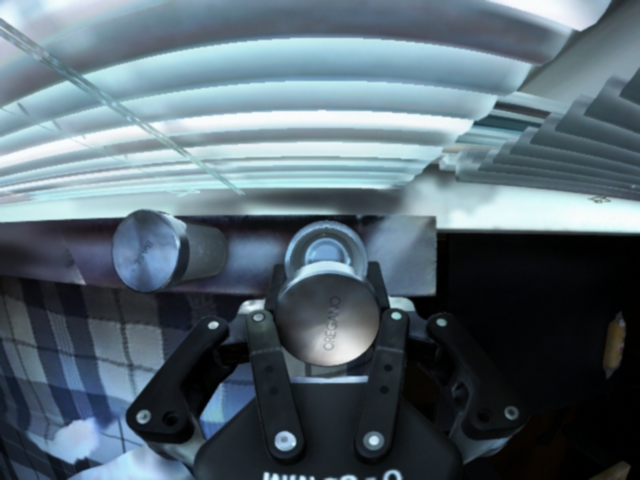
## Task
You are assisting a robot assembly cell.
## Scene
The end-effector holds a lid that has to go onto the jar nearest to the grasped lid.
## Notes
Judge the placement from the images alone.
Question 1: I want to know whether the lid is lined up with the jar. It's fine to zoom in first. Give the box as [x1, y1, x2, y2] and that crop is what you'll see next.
[220, 120, 490, 390]
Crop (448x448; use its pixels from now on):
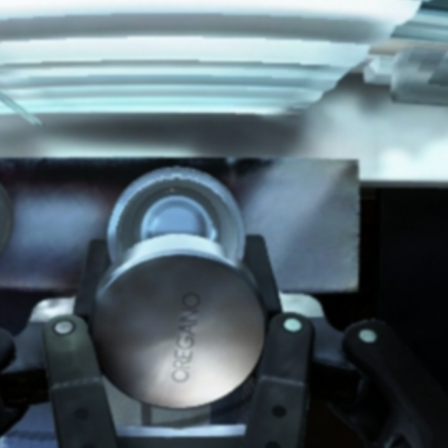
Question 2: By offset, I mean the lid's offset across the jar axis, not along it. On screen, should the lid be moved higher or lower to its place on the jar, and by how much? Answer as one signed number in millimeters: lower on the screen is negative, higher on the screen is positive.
+19.5 mm
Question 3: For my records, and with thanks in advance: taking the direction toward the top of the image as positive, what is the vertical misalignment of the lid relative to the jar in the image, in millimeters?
-19.5 mm
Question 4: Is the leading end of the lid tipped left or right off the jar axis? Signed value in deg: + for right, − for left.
-1
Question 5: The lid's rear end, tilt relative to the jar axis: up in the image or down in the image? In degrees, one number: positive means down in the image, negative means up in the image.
14
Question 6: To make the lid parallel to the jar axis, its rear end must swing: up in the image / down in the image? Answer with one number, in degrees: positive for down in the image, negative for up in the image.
-14
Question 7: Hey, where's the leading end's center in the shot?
[177, 313]
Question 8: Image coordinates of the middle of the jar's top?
[176, 239]
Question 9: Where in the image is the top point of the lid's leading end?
[178, 233]
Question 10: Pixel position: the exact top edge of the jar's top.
[176, 169]
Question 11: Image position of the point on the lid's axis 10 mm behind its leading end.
[178, 330]
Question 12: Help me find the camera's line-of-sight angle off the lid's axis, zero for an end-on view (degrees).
24 degrees
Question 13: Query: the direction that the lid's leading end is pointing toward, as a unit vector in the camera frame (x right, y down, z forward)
[0.00, -0.21, 0.98]
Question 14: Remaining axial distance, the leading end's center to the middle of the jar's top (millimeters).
Hard to tell when looking along the axis: roughly 6 to 22 mm. A side view would settle it.
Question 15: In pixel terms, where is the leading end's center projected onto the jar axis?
[176, 240]
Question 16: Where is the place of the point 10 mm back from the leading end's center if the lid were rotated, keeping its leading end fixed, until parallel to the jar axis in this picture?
[178, 321]
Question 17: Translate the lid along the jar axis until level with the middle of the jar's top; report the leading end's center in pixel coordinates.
[177, 308]
